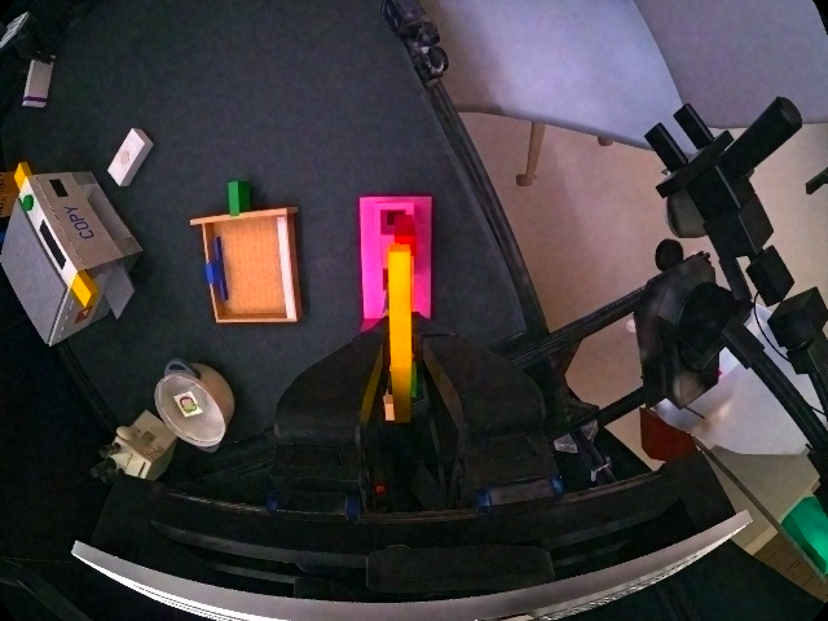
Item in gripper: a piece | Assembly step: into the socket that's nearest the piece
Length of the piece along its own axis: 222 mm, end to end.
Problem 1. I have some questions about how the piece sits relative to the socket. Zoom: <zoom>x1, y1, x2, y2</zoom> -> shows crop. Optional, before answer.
<zoom>310, 160, 440, 290</zoom>
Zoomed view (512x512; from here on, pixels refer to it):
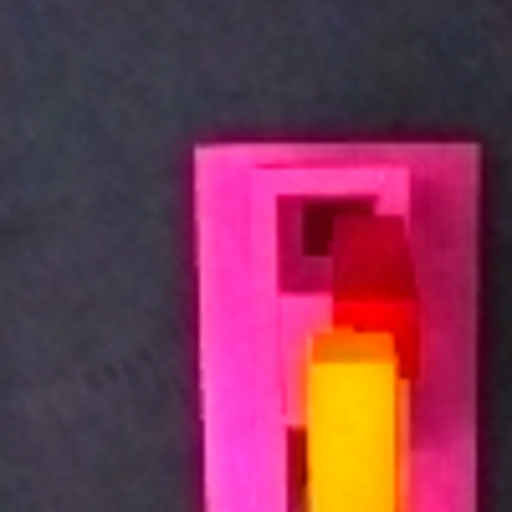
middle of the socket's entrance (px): [329, 245]
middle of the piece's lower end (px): [368, 250]
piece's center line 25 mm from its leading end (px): [370, 283]
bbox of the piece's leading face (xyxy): [332, 215, 403, 284]
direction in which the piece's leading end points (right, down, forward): [-0.05, -0.49, 0.87]
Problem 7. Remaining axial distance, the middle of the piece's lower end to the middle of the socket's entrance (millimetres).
Can't tell exactly when looking along the axis: probably 0 to 25 mm. A side view would help.
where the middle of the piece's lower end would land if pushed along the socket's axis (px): [368, 249]
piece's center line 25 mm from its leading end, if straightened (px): [368, 260]
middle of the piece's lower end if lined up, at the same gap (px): [329, 246]
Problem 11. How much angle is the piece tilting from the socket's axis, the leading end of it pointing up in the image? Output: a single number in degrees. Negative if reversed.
10.7
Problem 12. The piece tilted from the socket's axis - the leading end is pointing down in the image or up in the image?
up
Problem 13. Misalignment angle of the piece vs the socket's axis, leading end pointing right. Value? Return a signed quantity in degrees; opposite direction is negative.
-1.0
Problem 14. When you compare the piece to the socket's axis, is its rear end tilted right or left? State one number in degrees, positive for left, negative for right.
-1.0
